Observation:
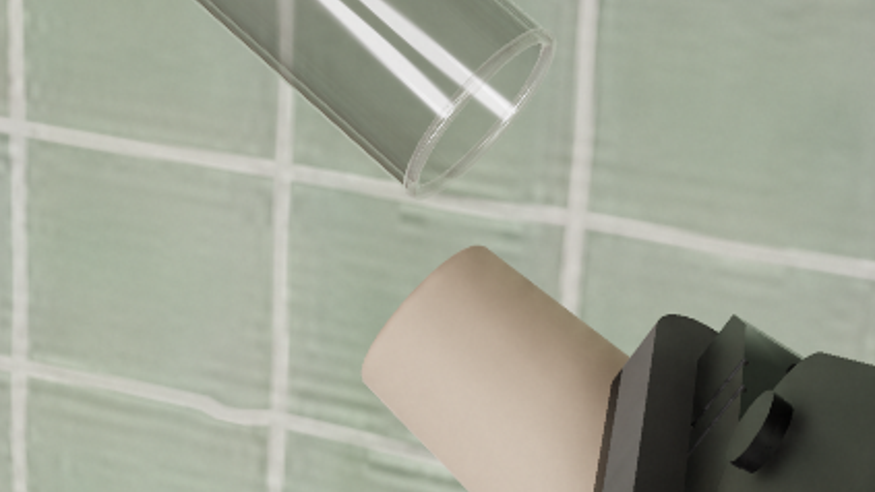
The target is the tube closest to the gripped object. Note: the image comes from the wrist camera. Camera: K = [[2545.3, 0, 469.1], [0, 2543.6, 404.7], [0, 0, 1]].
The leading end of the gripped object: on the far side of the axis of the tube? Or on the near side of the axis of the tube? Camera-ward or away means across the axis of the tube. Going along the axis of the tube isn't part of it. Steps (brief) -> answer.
Leading end at [420, 311], tube at [485, 119]
Gap along the axis ≈ 10.8 mm
Pushed straight in, it lands at [328, 227]
Its miss has a component of 46.3 px to the near side
Scale that way ≈ 2.83 px/mm
Offset = 46.3 / 2.83 = 16.4 mm
Answer: near side
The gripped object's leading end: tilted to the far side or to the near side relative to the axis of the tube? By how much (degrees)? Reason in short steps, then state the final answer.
If it were straight, the gripped object would be seen about 78° from end-on
It's seen about 77° from end-on
Its back end leans 78 - 77 = 1° to the near side, so its leading end points to the far side
Answer: 1 deg to the far side
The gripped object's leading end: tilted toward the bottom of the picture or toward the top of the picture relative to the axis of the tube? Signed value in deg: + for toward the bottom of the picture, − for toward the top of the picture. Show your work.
Leading end at [420, 311]
10 mm back along its center line: [507, 388]
If it were straight, that would be at [507, 389]
The difference has a component of 0.6 px toward the top of the picture
At about 11.92 px/mm, that's 0.6 / 11.92 = 0.1 mm
Its back end leans asin(0.1 / 10) = 1° that way, so its leading end points toward the bottom of the picture
Answer: +1
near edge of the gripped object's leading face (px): [402, 299]
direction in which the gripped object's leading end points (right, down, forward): [-0.73, -0.66, 0.19]
